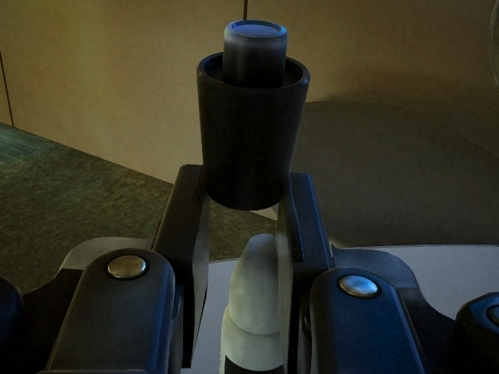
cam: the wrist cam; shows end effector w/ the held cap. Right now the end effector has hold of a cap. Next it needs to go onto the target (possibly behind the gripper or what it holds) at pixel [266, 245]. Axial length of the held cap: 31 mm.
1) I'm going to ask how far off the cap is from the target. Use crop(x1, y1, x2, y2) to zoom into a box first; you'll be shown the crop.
crop(100, 0, 380, 280)
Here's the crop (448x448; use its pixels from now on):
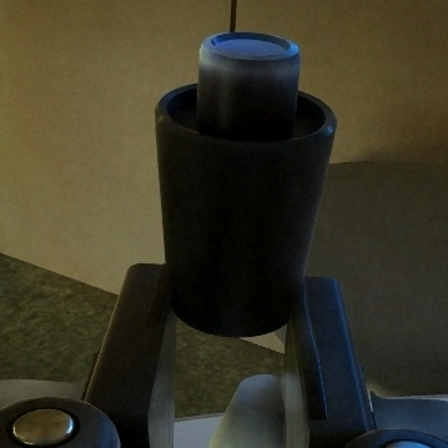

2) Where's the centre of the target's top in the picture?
[267, 393]

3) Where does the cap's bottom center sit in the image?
[232, 302]

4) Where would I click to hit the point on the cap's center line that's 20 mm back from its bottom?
[244, 143]

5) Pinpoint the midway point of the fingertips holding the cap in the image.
[230, 335]

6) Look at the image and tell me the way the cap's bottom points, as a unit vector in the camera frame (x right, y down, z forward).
[-0.06, 0.84, 0.53]

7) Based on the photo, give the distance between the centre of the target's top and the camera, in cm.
11.4 cm

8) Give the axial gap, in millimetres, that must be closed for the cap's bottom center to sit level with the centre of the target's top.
15.0 mm

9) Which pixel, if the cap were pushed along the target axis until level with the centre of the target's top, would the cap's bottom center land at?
[226, 401]

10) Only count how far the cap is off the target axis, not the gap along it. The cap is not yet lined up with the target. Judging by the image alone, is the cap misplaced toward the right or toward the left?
Toward the left

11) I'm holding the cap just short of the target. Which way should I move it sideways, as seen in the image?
Right.

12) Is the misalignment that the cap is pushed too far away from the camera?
No

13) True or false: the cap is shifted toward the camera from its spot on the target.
True

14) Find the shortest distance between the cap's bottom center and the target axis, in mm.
5.7
